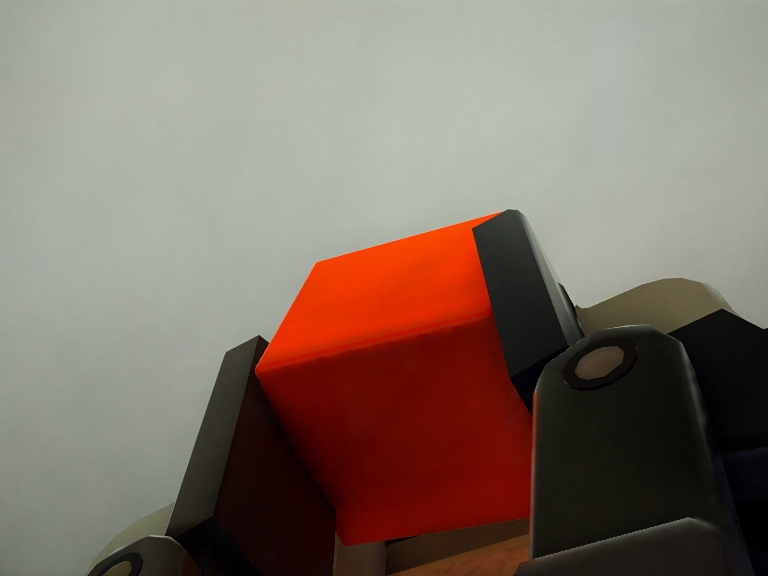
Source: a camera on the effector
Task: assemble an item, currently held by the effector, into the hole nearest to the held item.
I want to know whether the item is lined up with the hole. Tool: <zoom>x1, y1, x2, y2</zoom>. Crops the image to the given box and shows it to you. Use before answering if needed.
<zoom>270, 106, 740, 576</zoom>
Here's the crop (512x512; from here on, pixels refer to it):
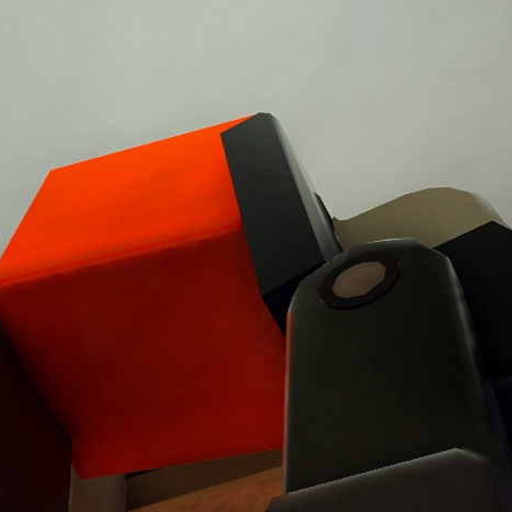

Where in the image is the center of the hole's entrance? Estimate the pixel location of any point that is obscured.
(191, 413)

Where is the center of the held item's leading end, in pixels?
(207, 384)

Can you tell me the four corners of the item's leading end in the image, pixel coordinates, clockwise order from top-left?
(121, 337), (319, 297), (322, 446), (78, 484)

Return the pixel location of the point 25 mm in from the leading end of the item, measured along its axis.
(142, 221)

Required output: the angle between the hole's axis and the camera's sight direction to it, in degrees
59°

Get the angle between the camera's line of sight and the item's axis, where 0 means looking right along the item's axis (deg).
55°

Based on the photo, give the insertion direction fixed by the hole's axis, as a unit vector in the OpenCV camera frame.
[0.35, 0.89, 0.30]

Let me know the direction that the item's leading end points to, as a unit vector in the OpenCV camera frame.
[0.34, 0.86, 0.38]

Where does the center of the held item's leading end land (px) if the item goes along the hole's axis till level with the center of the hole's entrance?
(215, 405)

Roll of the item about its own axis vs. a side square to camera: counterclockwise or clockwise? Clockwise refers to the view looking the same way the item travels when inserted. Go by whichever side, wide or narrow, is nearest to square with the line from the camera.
clockwise

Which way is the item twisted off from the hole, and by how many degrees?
Clockwise, 11°

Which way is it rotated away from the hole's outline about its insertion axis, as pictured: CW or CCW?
CW

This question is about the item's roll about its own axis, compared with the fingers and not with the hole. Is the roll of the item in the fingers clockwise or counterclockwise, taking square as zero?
clockwise

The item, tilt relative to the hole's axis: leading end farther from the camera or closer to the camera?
farther

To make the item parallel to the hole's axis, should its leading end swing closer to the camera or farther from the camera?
closer
